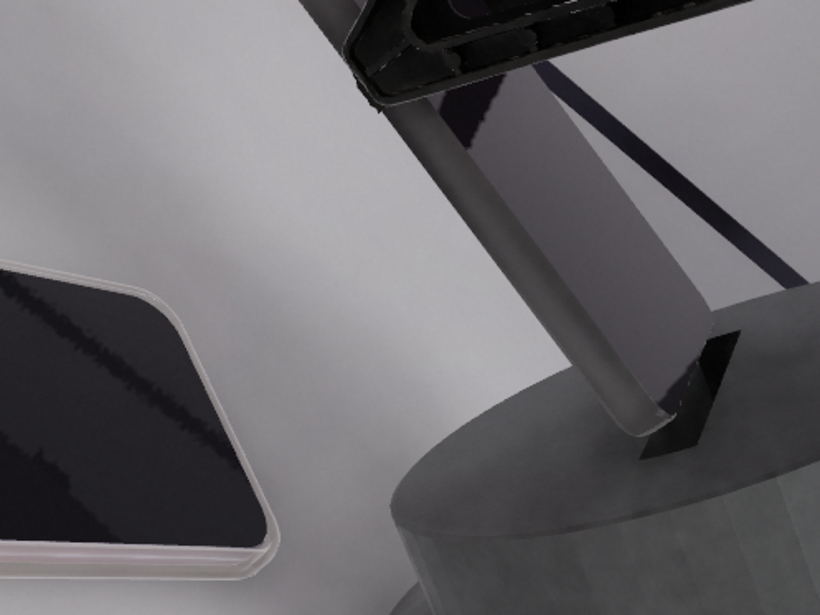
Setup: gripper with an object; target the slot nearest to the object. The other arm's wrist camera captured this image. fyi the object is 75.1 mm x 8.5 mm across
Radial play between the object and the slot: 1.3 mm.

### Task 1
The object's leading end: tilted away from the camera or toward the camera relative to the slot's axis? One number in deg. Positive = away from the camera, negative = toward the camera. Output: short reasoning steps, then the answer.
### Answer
If it were straight, the object would be seen about 76° from end-on
It's seen about 79° from end-on
Its back end leans 79 - 76 = 3° away from the camera, so its leading end points toward the camera
Answer: -3
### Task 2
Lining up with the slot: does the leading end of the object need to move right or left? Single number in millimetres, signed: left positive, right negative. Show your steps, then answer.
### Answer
Leading end at [681, 378], slot at [695, 388]
Gap along the axis ≈ 3.0 mm
Pushed straight in, it lands at [685, 391]
Its miss has a component of 9.5 px left
Scale that way ≈ 5.07 px/mm
Offset = 9.5 / 5.07 = 1.9 mm
Answer: -1.9
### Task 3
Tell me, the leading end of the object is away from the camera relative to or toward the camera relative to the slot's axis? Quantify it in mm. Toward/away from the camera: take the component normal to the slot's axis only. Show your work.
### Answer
Leading end at [681, 378], slot at [695, 388]
Gap along the axis ≈ 3.0 mm
Pushed straight in, it lands at [685, 391]
Its miss has a component of 0.5 px away from the camera
Scale that way ≈ 1.24 px/mm
Offset = 0.5 / 1.24 = 0.4 mm
Answer: Away, 0.4 mm
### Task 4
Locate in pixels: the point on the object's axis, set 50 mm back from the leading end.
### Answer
[536, 183]
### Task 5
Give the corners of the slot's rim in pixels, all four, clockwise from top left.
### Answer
[693, 343], [741, 329], [696, 446], [637, 461]
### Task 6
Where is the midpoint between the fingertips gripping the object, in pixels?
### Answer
[423, 48]
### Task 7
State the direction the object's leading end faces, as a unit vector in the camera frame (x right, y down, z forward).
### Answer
[0.61, 0.79, 0.06]
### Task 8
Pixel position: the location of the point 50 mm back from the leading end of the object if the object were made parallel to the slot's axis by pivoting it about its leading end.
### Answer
[598, 149]
